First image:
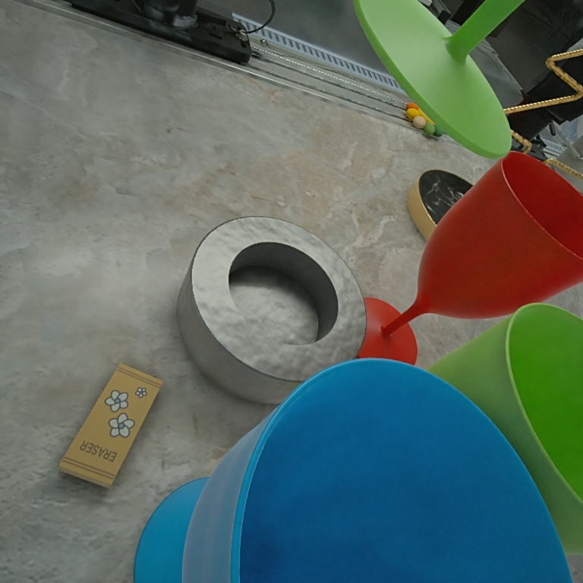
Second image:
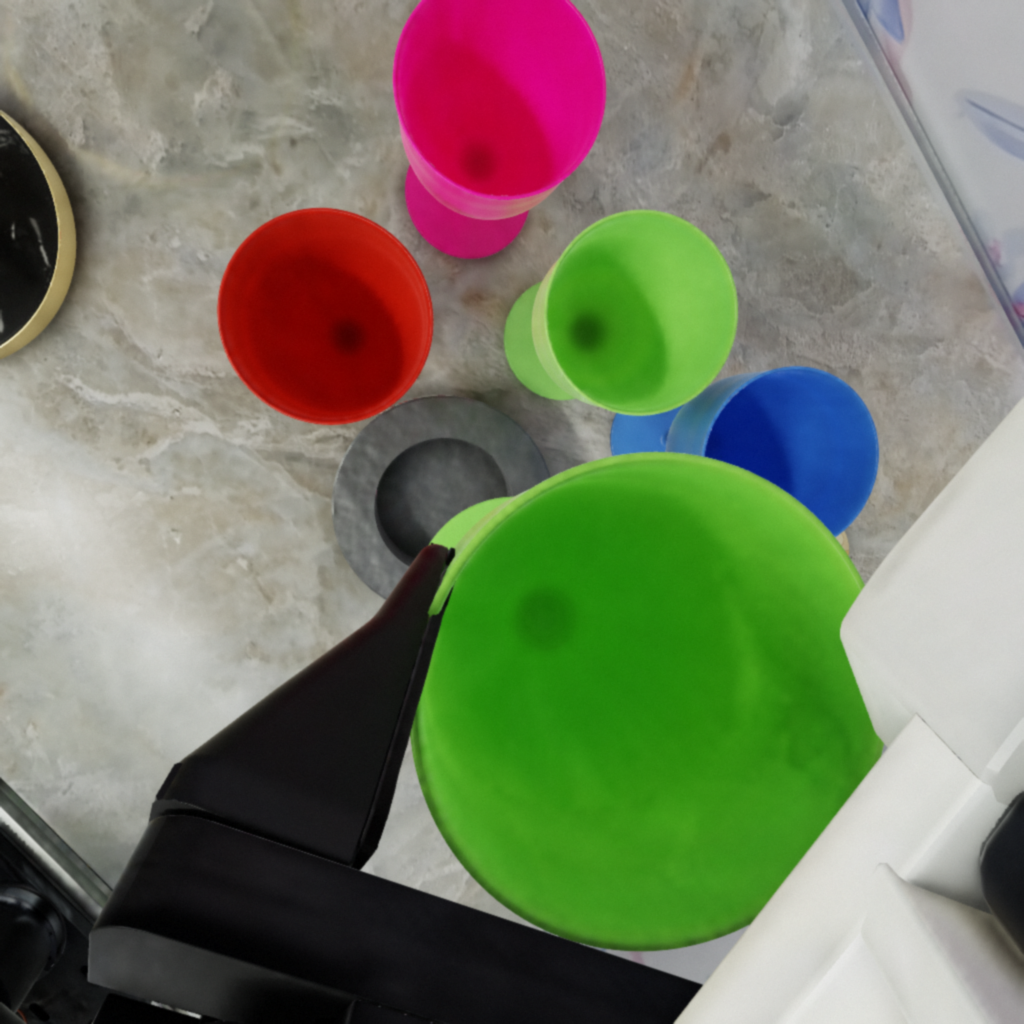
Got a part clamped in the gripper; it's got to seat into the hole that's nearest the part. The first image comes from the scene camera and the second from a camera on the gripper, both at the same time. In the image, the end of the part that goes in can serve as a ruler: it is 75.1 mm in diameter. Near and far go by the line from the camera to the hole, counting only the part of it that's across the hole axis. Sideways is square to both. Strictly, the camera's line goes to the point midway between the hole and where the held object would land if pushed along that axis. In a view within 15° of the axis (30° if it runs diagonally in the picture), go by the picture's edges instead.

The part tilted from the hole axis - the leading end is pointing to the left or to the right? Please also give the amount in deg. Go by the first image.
9° left

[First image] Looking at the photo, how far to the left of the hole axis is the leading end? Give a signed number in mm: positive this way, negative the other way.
7.2

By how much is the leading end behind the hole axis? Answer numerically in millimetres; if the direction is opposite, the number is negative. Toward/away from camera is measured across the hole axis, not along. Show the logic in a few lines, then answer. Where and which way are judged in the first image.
Leading end at x=436, y=68, hole at x=286, y=289
Gap along the axis ≈ 159.2 mm
Pushed straight in, it lands at x=263, y=301
Its miss has a component of 22.5 px toward the viewer
Scale that way ≈ 1.17 px/mm
Offset = 22.5 / 1.17 = 19.2 mm
So: -19.2
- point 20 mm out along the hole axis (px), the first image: x=299, y=273
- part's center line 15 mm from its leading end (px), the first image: x=475, y=29
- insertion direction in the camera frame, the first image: [-0.42, 0.51, 0.75]
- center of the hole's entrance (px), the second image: x=445, y=507
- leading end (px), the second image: x=513, y=595
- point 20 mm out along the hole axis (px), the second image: x=446, y=513
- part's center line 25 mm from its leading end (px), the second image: x=523, y=602
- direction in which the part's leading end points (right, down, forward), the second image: [-0.14, 0.00, 0.99]
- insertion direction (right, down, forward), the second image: [-0.13, -0.16, 0.98]
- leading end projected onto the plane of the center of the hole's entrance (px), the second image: x=476, y=522

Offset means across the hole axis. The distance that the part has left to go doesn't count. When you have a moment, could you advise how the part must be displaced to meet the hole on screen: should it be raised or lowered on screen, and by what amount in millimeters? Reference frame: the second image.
Raised, 9.3 mm

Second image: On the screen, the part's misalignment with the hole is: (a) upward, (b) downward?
(b) downward
